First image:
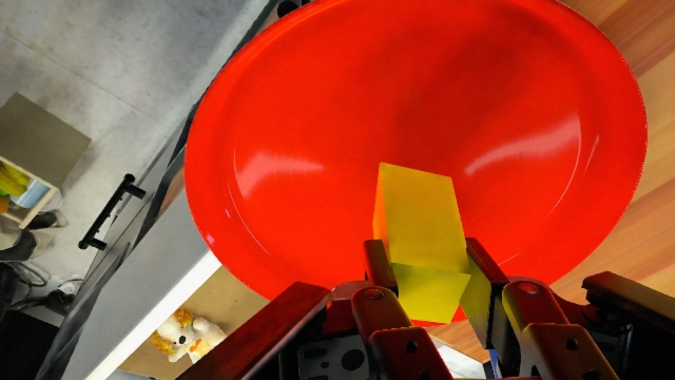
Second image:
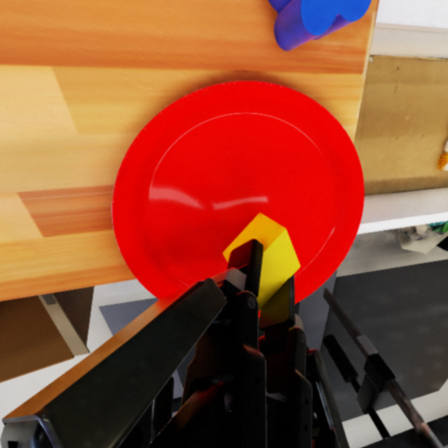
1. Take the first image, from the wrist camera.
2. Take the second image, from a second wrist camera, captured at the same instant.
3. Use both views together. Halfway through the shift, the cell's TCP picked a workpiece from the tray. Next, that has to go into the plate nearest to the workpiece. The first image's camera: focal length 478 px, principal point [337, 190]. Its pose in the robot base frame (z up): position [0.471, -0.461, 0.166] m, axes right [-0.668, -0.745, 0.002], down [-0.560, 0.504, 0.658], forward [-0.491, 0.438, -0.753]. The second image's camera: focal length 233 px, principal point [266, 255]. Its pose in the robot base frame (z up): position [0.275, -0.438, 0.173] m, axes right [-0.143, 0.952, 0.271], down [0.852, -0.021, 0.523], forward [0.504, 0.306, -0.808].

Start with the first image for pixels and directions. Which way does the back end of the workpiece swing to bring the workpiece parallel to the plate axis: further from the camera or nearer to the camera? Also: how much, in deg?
nearer, 11 deg
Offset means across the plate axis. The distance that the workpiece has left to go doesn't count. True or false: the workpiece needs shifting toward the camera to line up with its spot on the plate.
False
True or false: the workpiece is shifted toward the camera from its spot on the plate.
True
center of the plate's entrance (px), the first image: [408, 206]
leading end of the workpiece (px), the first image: [409, 201]
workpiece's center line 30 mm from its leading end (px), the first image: [419, 270]
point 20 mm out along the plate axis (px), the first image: [414, 241]
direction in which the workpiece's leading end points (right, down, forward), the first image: [-0.03, -0.79, 0.62]
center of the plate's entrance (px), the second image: [255, 233]
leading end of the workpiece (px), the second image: [249, 248]
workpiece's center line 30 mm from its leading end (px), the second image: [264, 265]
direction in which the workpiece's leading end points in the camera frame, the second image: [-0.39, -0.38, 0.84]
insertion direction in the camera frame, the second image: [-0.27, -0.52, 0.81]
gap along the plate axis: 8 mm
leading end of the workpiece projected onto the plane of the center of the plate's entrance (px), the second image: [246, 243]
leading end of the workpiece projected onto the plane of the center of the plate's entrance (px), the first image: [407, 188]
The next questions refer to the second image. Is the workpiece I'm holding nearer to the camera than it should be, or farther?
It's farther than it should be.
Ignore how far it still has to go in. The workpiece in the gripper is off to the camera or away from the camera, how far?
Away from the camera, 5 mm.
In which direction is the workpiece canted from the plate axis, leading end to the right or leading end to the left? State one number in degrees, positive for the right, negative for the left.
-10
